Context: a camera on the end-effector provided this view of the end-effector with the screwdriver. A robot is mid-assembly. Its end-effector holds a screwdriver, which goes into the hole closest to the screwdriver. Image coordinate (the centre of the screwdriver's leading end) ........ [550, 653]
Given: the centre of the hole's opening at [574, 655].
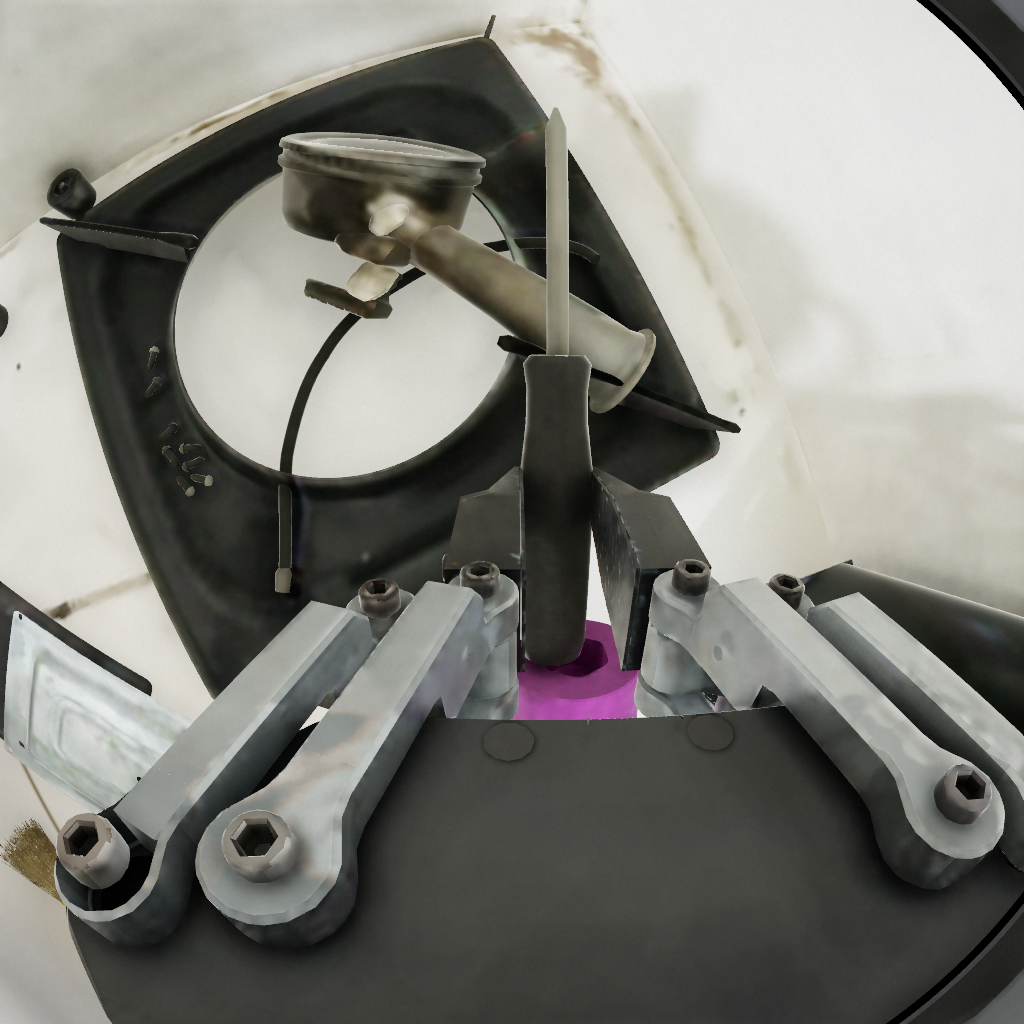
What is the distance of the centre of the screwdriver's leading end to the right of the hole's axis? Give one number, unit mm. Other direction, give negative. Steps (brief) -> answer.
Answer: Leading end at [550, 653], hole at [574, 655]
Gap along the axis ≈ 1.2 mm
Pushed straight in, it lands at [551, 657]
Its miss has a component of 23.6 px to the left
Scale that way ≈ 3.56 px/mm
Offset = 23.6 / 3.56 = 6.6 mm
Final answer: -6.6
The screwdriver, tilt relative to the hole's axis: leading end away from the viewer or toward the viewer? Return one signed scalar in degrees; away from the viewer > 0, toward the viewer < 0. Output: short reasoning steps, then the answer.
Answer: Leading end at [550, 653]
50 mm back along its center line: [556, 479]
If it were straight, that would be at [544, 483]
The difference has a component of 4.1 px away from the viewer
At about 1.32 px/mm, that's 4.1 / 1.32 = 3.1 mm
Its rear end leans asin(3.1 / 50) = 4° that way, so its leading end points toward the viewer
Final answer: -4
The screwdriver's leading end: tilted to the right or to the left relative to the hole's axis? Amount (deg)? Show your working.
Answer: Leading end at [550, 653]
50 mm back along its center line: [556, 479]
If it were straight, that would be at [544, 483]
The difference has a component of 11.3 px to the right
At about 4.15 px/mm, that's 11.3 / 4.15 = 2.7 mm
Its rear end leans asin(2.7 / 50) = 3° that way, so its leading end points to the left
Final answer: Left, 3 degrees
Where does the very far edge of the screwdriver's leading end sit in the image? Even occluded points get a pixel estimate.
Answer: [551, 638]
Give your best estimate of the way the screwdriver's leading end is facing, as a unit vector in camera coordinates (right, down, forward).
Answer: [0.00, 0.95, 0.31]
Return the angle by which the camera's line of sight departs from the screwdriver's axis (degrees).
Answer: 56 degrees
